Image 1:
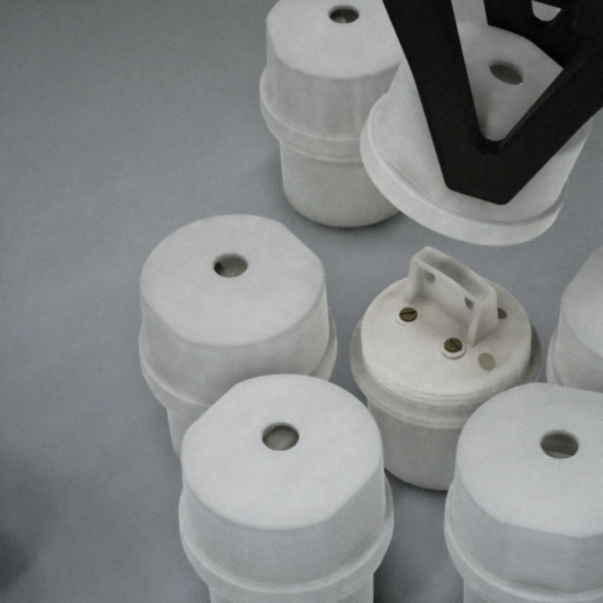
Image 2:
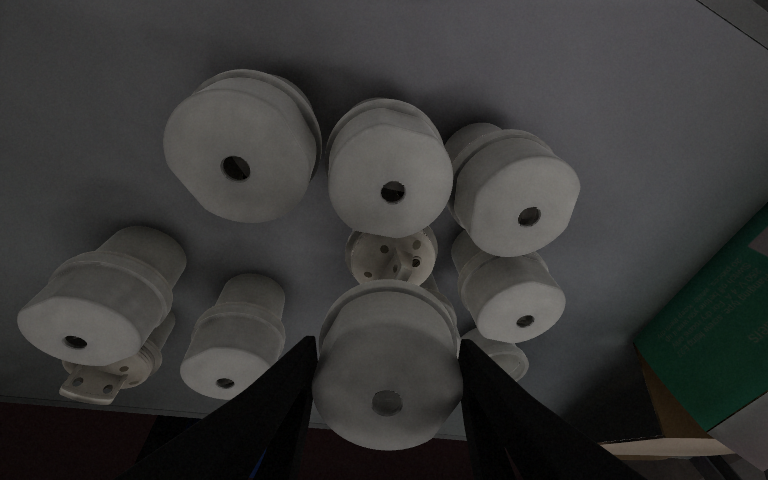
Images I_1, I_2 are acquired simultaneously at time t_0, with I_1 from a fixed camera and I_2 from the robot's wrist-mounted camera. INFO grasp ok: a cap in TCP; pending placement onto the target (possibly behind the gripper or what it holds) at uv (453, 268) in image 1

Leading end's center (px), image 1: [460, 170]
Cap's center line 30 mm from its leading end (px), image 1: [505, 75]
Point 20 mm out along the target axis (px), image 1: [454, 208]
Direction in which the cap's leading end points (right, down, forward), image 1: [-0.29, 0.68, 0.67]
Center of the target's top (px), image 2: [394, 290]
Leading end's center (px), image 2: [387, 340]
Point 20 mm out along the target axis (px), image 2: [400, 324]
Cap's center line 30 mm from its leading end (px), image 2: [386, 400]
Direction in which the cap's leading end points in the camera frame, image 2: [0.02, -0.28, 0.96]
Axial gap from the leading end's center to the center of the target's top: 26.8 mm
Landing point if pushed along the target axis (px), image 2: [381, 291]
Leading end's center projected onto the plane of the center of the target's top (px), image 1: [458, 251]
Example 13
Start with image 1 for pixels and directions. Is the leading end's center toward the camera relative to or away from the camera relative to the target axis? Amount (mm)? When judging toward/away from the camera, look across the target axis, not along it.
Away, 5.9 mm
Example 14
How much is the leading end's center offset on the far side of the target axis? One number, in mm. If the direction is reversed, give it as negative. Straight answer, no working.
5.9
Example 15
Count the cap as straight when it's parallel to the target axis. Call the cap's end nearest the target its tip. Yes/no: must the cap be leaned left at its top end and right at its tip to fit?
yes
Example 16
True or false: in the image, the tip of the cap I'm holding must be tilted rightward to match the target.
True
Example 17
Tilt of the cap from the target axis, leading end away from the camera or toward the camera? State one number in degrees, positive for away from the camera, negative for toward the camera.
-3
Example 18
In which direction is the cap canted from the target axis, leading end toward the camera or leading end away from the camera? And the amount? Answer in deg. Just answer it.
Toward, 3°
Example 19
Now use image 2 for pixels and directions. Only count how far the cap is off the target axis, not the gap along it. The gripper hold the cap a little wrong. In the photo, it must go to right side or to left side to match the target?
Right side
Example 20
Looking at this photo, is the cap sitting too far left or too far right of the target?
It's sitting too far left.
